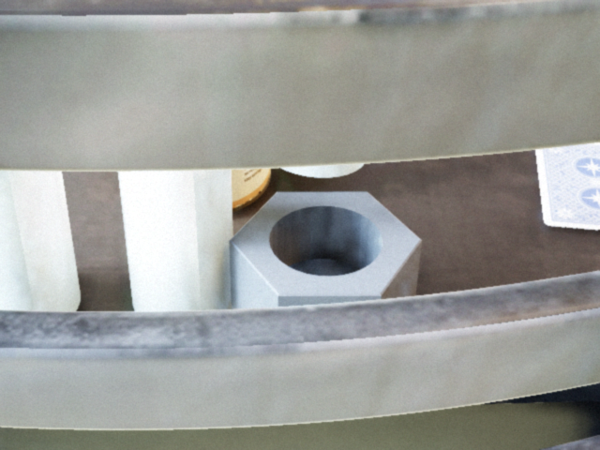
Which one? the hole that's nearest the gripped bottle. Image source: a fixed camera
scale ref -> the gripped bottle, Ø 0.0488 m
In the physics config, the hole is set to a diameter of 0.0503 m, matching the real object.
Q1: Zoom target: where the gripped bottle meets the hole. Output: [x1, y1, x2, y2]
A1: [220, 90, 450, 320]
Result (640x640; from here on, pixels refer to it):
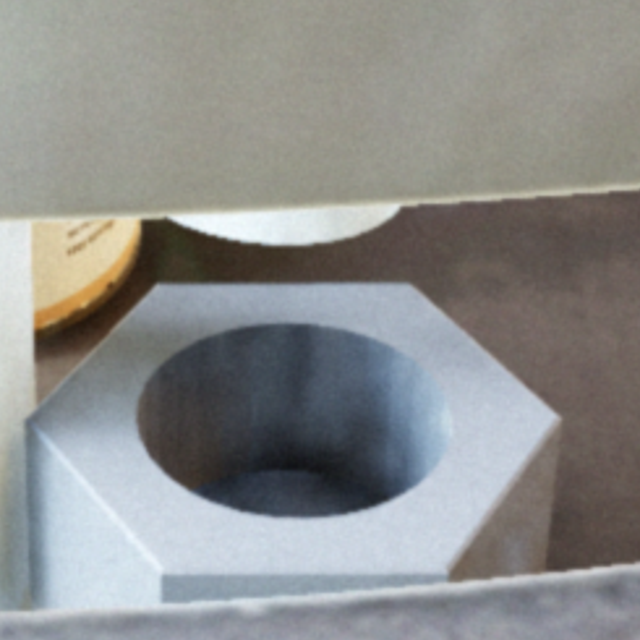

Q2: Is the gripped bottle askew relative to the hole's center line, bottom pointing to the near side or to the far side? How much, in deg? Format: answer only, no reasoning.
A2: 3 degrees to the near side

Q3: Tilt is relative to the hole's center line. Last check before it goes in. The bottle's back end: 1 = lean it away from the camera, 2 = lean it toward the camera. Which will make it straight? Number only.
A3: 2

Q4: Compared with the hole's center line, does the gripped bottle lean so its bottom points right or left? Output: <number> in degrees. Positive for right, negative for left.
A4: -6

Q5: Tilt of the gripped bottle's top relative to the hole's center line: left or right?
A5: Right

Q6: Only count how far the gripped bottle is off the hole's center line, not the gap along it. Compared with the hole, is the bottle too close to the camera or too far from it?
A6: Too far
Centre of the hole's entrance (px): (293, 416)
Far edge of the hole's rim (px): (296, 323)
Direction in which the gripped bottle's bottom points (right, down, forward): [-0.12, 0.81, 0.57]
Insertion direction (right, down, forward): [-0.02, 0.79, 0.61]
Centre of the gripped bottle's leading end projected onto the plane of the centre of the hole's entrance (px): (254, 321)
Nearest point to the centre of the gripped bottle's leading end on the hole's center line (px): (300, 253)
